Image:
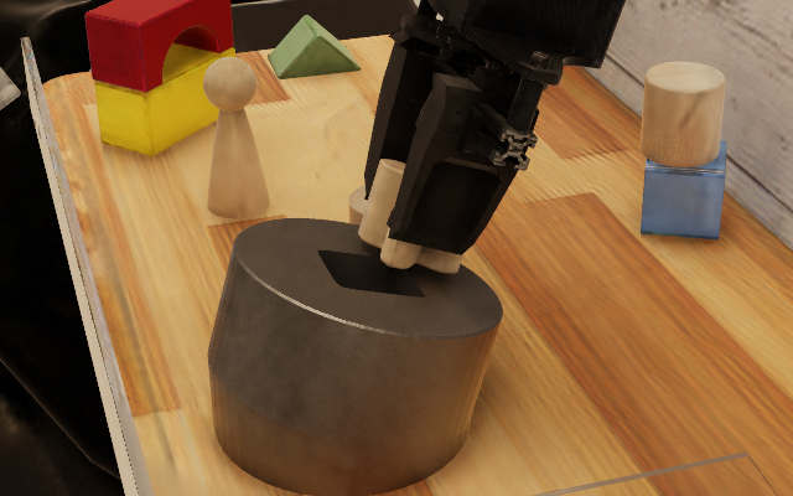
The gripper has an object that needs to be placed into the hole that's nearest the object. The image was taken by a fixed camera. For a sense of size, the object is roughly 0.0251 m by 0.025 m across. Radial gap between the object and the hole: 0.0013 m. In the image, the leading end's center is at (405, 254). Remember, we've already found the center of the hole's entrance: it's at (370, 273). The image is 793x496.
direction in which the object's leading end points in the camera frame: [-0.28, 0.90, 0.32]
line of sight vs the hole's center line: 69 deg
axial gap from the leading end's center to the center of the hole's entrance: 2.1 mm
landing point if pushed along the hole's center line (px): (404, 260)

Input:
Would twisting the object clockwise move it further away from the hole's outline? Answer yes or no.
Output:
No

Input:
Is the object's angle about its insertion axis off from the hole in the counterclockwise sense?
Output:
Yes.

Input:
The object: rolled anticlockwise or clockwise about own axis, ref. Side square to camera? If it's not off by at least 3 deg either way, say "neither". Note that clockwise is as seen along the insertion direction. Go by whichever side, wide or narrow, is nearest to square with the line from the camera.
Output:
anticlockwise

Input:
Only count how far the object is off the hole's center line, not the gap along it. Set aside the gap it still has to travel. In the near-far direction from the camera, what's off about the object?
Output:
It's too far from the camera.

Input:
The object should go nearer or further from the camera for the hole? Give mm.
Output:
Nearer, 18.4 mm.

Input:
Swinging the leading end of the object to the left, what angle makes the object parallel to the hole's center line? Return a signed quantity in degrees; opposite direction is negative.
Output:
-1

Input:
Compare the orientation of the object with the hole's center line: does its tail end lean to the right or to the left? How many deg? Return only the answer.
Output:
right, 1 deg

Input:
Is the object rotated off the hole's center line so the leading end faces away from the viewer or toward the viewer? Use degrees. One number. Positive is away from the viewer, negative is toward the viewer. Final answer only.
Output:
0
